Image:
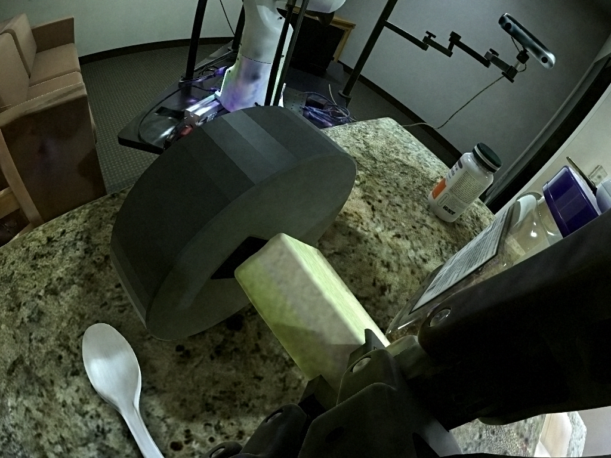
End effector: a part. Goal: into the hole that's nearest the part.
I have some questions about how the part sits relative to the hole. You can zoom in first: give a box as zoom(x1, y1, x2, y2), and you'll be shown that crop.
zoom(110, 100, 390, 380)
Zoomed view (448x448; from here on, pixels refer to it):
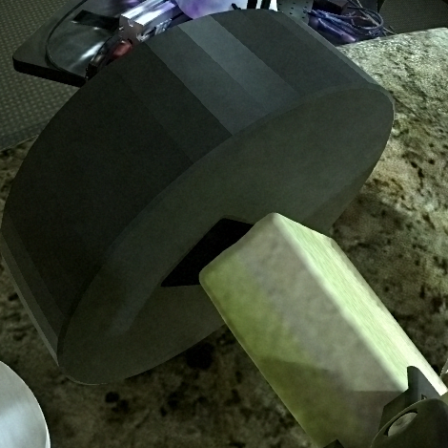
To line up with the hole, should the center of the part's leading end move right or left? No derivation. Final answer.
left
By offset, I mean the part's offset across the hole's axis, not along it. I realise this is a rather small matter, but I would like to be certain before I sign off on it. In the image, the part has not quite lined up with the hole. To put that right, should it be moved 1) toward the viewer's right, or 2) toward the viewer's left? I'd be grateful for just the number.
2
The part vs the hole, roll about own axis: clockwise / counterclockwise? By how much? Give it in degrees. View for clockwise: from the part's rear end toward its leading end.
2° clockwise
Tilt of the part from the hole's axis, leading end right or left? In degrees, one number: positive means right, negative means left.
6
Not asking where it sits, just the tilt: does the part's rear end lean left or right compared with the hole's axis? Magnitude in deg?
6° left
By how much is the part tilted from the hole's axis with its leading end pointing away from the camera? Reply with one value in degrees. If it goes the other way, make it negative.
-1
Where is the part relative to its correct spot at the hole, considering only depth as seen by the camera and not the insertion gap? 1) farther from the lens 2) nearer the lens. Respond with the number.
2
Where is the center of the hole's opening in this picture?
[246, 256]
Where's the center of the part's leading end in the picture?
[278, 250]
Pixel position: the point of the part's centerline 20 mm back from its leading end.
[322, 310]
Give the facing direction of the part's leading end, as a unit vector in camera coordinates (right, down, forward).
[-0.59, -0.77, 0.25]
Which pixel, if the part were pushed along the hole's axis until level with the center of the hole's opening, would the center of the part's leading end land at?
[262, 232]
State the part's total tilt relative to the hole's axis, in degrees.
6
